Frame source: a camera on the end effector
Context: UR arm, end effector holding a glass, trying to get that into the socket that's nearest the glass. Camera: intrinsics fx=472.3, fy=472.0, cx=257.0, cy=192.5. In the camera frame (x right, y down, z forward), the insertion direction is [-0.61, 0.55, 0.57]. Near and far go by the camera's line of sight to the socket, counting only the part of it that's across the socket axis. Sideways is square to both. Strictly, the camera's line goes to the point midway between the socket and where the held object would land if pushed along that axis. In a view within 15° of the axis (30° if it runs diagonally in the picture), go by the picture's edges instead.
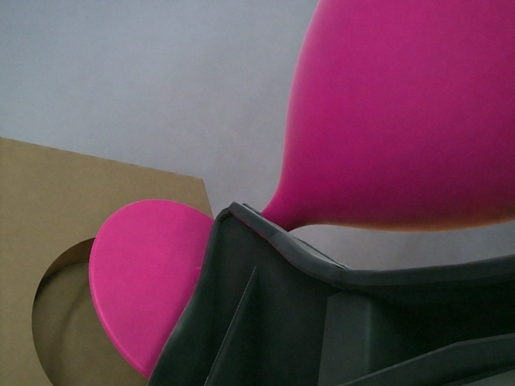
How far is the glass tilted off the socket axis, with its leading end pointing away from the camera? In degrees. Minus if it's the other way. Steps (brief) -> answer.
Leading end at [189, 290]
50 mm back along its center line: [283, 213]
If it were straight, that would be at [279, 216]
The difference has a component of 5.5 px away from the camera
At about 1.87 px/mm, that's 5.5 / 1.87 = 2.9 mm
Its tail end leans asin(2.9 / 50) = 3° that way, so its leading end points towards the camera
=> -3

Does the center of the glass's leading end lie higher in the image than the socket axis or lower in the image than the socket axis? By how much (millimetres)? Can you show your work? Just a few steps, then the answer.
Leading end at [189, 290], socket at [136, 321]
Gap along the axis ≈ 37.2 mm
Pushed straight in, it lands at [140, 330]
Its miss has a component of 9.3 px down in the image
Scale that way ≈ 2.49 px/mm
Offset = 9.3 / 2.49 = 3.7 mm
=> 3.7 mm lower

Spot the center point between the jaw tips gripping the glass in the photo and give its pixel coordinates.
[257, 213]

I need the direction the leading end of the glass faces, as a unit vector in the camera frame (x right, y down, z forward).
[-0.64, 0.57, 0.52]

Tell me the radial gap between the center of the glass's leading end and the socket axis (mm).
3.9
